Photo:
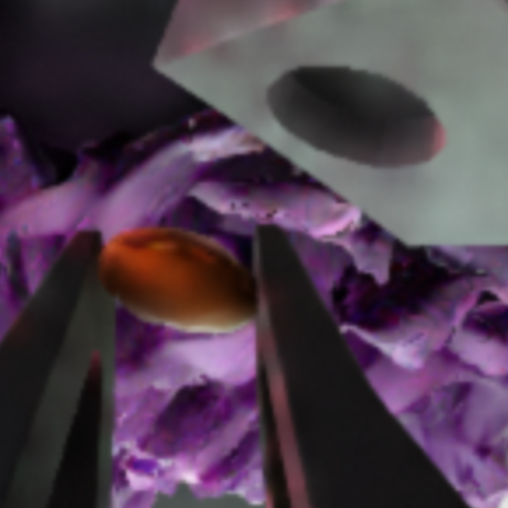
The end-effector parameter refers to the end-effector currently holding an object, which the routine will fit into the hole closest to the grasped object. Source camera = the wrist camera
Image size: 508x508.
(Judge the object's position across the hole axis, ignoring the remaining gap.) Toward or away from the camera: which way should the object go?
Toward the camera
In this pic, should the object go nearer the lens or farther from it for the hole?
Nearer
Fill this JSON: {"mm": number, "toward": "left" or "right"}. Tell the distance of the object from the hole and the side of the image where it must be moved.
{"mm": 15.5, "toward": "right"}
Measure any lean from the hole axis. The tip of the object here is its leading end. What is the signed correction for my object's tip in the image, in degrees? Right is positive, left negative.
2°
